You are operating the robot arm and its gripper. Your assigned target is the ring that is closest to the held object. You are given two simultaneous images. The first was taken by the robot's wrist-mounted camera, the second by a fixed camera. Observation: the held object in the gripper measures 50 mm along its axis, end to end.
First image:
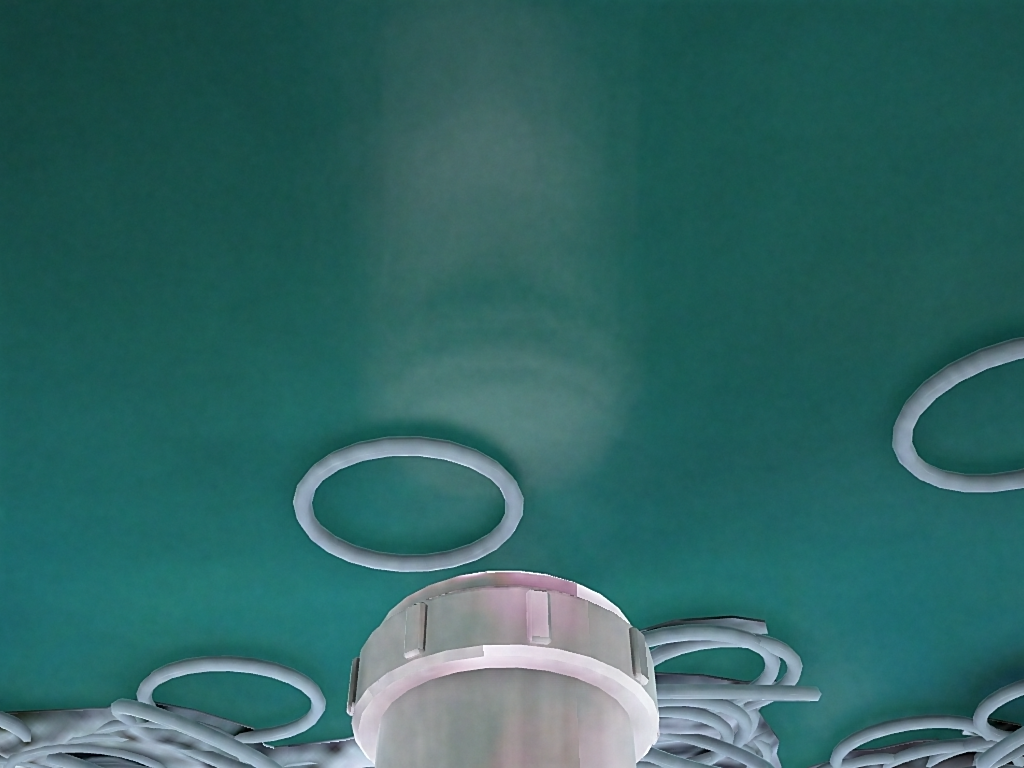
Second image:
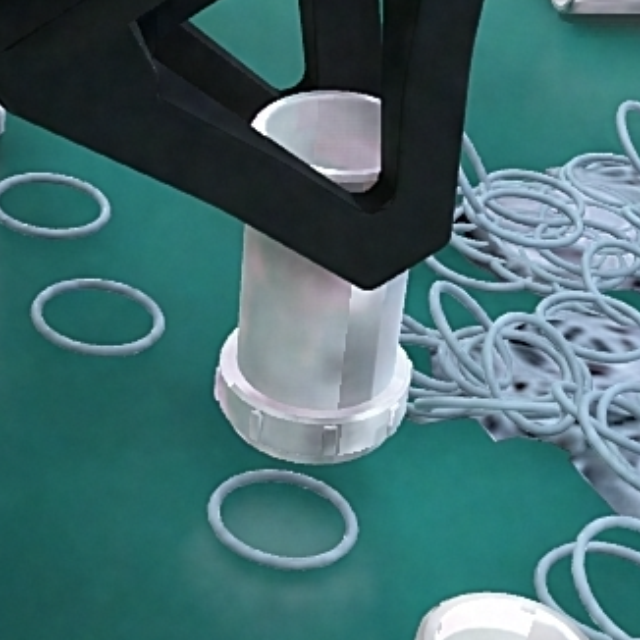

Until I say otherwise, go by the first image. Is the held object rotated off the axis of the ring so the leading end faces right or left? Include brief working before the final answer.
Leading end at [505, 643]
10 mm back along its center line: [505, 731]
If it were straight, that would be at [508, 736]
The difference has a component of 3.1 px left
At about 10.24 px/mm, that's 3.1 / 10.24 = 0.3 mm
Its back end leans asin(0.3 / 10) = 2° that way, so its leading end points right
=> Right
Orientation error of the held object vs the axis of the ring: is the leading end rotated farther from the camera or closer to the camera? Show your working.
If it were straight, the held object would be seen about 63° from end-on
It's seen about 57° from end-on
Its back end leans 63 - 57 = 6° closer to the camera, so its leading end points farther from the camera
=> Farther
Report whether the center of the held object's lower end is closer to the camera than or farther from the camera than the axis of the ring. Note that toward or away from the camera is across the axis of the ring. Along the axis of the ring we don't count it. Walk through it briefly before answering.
The first image: leading end at [505, 643], ring at [408, 515]
The second image: leading end at [310, 413], ring at [283, 514]
Let g be the gap along the axis, d the offset away from the first image's camera, and s the offset to the right in the first image
s ≈ 10.1 mm
In the first image it looks 13.0 mm out along the axis: 0.84 g + 0.55 d - 0.03 s = 13.0
In the second image it looks 0.9 mm across the axis (right is positive): 0.9 d - 0.44 s = 0.9
Solving: g = 11.9 mm, d = 5.9 mm
=> Farther
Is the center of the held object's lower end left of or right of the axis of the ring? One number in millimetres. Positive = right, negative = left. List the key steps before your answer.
Leading end at [505, 643], ring at [408, 515]
Gap along the axis ≈ 12.0 mm
Pushed straight on, it lands at [502, 543]
Its miss has a component of 93.6 px right
Scale that way ≈ 9.29 px/mm
Offset = 93.6 / 9.29 = 10.1 mm
=> 10.1
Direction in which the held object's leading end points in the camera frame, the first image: [0.00, -0.70, 0.71]
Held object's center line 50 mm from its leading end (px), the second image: [338, 134]
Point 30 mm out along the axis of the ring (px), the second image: [316, 357]
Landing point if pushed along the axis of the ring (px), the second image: [297, 473]
